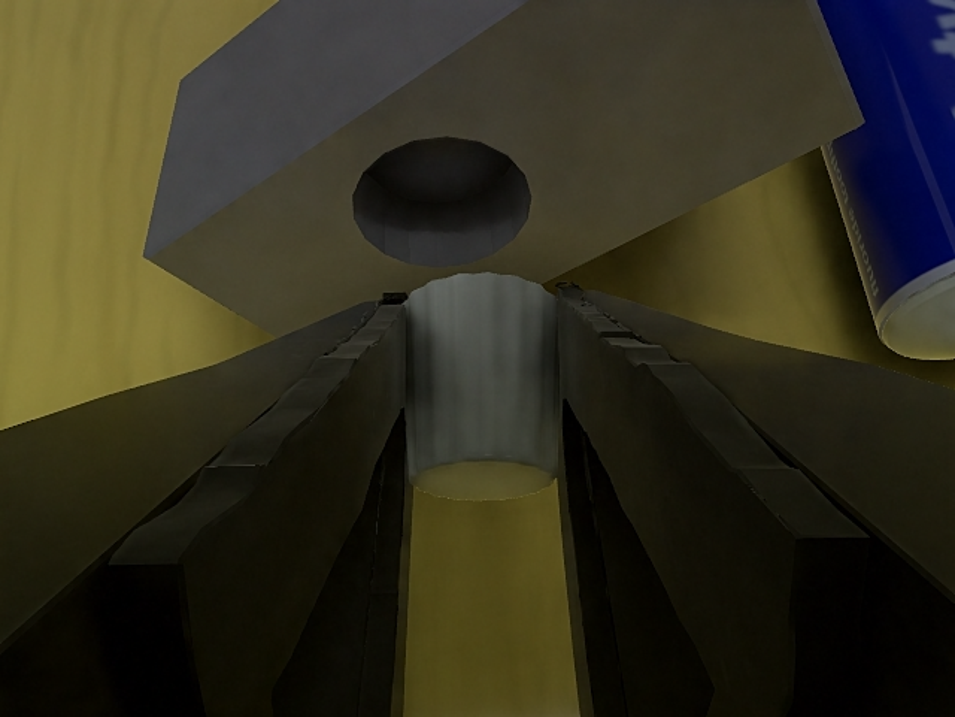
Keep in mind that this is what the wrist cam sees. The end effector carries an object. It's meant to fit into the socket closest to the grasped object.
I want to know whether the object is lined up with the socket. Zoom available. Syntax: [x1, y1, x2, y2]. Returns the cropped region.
[110, 10, 600, 500]
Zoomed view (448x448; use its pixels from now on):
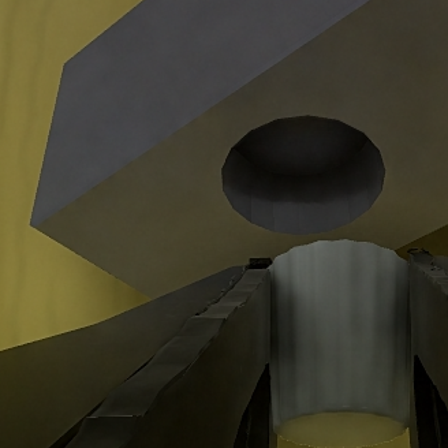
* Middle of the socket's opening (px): (303, 180)
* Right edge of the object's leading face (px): (412, 273)
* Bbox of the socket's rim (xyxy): [221, 116, 385, 234]
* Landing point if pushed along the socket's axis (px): (330, 190)
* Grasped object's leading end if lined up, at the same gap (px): (309, 265)
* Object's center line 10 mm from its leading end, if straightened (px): (345, 345)
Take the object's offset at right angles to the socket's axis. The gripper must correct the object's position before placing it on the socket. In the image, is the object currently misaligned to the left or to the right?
To the right
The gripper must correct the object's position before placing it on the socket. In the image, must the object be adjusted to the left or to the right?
To the left
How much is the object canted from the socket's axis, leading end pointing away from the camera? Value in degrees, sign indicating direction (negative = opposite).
-10
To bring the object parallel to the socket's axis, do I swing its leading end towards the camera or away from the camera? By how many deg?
10° away
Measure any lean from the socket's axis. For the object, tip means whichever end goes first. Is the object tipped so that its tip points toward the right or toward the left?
Its tip points toward the right.
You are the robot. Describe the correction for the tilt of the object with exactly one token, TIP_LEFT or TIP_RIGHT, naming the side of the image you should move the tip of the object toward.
TIP_LEFT
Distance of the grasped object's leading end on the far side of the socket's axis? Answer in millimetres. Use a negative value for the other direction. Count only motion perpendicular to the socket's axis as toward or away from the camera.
2.2
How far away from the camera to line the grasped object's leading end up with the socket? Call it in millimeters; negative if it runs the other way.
-2.2
